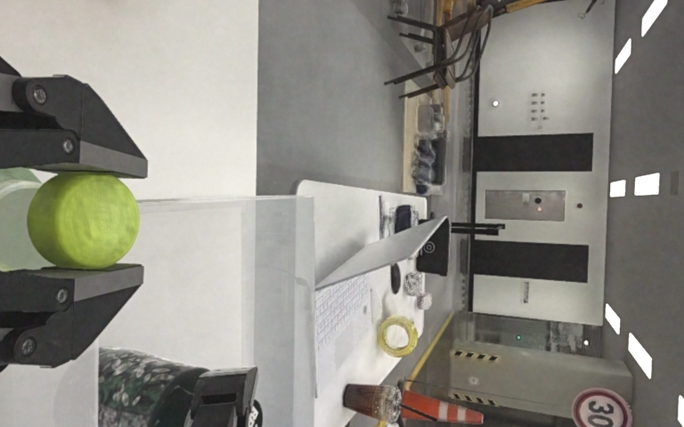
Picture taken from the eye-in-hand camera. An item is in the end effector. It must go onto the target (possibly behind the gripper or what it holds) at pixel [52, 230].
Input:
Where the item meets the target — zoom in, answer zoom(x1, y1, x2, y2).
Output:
zoom(0, 140, 180, 320)
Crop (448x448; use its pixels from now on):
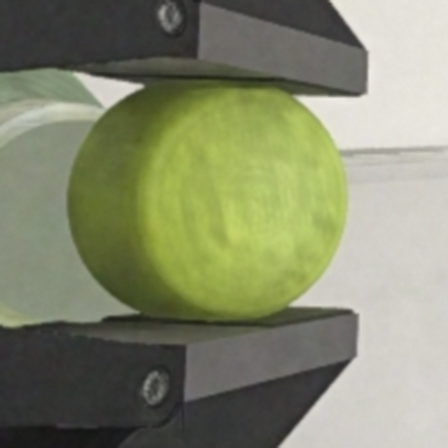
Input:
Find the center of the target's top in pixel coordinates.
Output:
x=130, y=224
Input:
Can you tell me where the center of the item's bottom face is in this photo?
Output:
x=192, y=199
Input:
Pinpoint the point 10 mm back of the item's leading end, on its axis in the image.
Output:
x=246, y=200
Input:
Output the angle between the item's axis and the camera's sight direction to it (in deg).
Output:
35°
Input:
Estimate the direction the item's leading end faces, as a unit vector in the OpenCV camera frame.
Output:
[-0.91, 0.00, 0.41]
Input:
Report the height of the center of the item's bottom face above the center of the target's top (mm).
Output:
4.0 mm
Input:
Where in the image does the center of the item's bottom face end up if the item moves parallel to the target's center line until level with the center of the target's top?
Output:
x=170, y=198
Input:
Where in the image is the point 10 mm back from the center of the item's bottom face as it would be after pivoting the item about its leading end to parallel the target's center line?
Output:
x=250, y=202
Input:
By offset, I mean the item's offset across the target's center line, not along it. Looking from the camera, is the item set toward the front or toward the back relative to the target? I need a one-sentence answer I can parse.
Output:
It is set toward the back.
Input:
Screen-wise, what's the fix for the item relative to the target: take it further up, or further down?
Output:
Take it further down on the screen.
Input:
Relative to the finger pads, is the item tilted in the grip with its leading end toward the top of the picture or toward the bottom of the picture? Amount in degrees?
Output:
down, 1°
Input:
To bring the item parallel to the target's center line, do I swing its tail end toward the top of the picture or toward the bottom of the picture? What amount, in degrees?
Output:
down, 1°
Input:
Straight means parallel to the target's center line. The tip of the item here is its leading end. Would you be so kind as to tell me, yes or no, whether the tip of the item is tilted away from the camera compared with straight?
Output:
Yes
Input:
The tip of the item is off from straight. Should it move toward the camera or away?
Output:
toward
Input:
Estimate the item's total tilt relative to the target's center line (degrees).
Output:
3°
